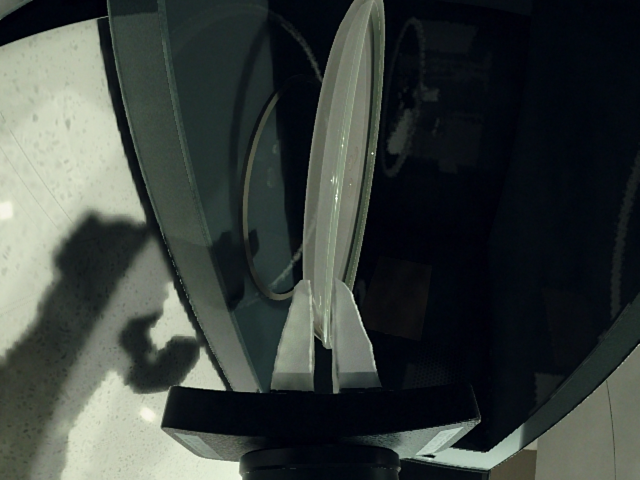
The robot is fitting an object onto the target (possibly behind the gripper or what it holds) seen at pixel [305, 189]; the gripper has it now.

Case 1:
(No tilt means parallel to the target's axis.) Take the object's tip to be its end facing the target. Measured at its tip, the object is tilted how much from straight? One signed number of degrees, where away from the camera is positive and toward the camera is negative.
-8°
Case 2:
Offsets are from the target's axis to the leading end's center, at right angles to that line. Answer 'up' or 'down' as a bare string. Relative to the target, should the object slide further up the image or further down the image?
down
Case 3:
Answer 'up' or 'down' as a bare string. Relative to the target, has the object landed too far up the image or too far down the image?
up
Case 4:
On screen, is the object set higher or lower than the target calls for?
higher
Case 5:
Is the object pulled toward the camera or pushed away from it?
pushed
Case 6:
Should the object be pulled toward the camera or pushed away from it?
pulled
